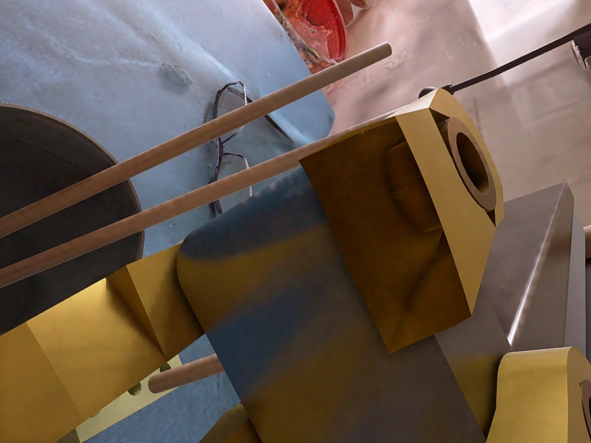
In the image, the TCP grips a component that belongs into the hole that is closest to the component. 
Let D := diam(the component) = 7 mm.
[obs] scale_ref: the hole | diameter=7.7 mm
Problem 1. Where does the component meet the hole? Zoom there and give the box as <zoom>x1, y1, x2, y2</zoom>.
<zoom>120, 340, 220, 440</zoom>
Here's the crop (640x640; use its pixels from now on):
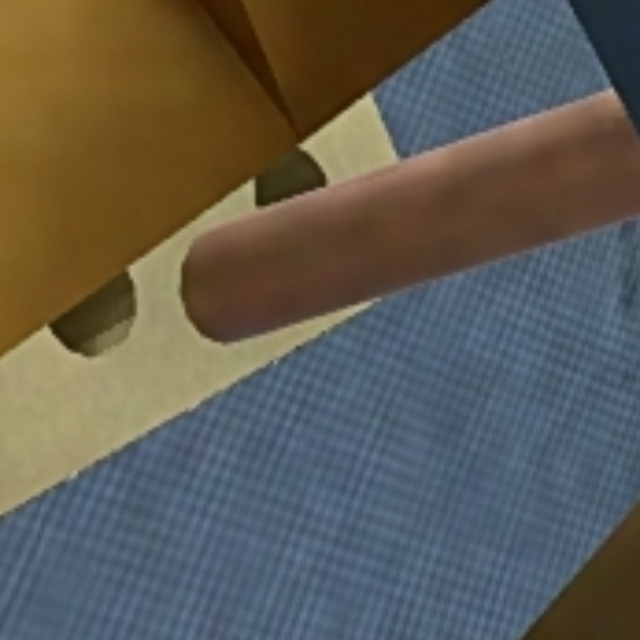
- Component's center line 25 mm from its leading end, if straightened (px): (546, 116)
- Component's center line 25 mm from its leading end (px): (518, 187)
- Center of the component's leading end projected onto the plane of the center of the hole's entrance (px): (100, 347)
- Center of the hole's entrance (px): (88, 295)
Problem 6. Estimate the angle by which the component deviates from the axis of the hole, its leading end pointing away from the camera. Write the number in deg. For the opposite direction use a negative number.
10
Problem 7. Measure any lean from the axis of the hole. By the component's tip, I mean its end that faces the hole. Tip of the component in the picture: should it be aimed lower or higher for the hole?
lower
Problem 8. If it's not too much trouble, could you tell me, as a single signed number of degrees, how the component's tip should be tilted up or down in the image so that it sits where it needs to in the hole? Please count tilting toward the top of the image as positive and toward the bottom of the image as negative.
-6°
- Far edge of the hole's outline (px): (130, 273)
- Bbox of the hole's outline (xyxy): [38, 234, 135, 357]
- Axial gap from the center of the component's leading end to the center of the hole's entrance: 9.9 mm
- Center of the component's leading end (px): (221, 284)
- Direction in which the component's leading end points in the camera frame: [-0.82, 0.40, 0.42]
